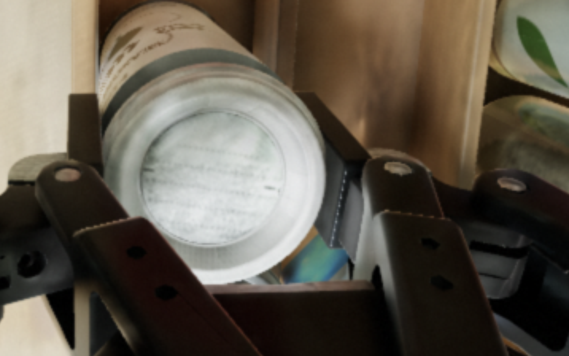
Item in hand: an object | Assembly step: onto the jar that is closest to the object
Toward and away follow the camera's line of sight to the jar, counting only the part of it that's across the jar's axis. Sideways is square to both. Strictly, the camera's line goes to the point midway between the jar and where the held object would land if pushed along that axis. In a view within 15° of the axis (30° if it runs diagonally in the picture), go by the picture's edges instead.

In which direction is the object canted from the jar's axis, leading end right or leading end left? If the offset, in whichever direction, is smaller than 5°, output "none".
none

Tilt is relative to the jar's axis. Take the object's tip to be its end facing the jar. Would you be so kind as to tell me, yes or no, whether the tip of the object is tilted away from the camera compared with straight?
No

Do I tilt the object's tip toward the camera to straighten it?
No.

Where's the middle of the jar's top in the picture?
x=202, y=155

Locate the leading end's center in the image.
x=210, y=174

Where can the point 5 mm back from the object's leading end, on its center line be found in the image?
x=214, y=184

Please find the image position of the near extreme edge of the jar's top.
x=161, y=56

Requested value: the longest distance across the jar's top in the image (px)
217 px

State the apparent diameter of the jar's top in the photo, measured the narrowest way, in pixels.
203 px

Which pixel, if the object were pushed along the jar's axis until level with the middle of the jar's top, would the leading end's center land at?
x=205, y=163

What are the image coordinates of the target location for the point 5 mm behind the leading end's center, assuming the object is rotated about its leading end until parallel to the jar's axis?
x=213, y=182

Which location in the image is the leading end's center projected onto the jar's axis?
x=206, y=165

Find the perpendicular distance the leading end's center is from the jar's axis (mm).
2.1 mm
